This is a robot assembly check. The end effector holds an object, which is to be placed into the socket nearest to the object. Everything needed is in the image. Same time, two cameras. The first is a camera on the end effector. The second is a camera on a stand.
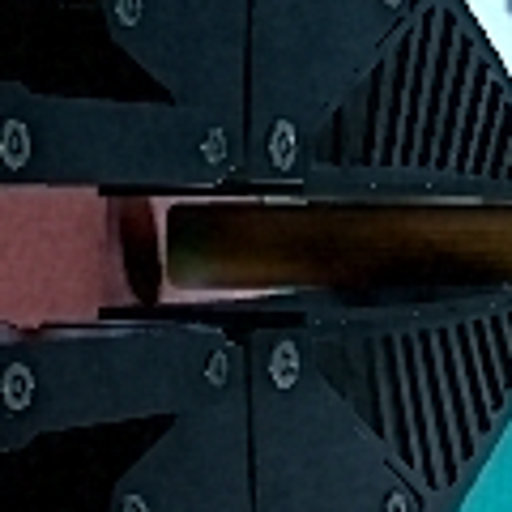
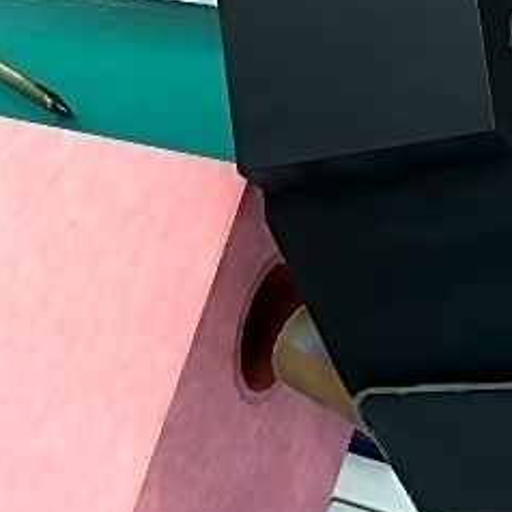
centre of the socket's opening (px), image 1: [140, 244]
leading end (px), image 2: [295, 336]
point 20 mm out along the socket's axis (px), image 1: [288, 222]
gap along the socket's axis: 3.4 mm
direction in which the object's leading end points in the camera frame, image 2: [-0.74, -0.40, 0.55]
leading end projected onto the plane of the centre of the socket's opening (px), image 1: [141, 250]

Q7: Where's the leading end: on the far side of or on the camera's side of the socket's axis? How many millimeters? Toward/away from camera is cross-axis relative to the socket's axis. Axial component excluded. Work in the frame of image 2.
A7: camera's side, 0.6 mm
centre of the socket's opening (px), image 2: [274, 326]
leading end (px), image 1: [166, 246]
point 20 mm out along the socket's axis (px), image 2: [426, 366]
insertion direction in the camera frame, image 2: [-0.85, -0.17, 0.49]

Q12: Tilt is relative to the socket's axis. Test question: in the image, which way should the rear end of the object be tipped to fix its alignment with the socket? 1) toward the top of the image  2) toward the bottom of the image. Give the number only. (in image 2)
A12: 1

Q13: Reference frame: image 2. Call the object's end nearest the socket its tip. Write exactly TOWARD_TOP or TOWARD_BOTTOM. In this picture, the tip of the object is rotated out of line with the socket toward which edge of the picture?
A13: TOWARD_TOP

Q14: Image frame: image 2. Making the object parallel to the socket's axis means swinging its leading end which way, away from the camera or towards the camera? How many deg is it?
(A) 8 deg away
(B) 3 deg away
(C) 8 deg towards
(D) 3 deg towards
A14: D

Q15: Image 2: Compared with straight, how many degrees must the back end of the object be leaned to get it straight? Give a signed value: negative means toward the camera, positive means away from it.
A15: +3°
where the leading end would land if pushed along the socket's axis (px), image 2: [271, 329]
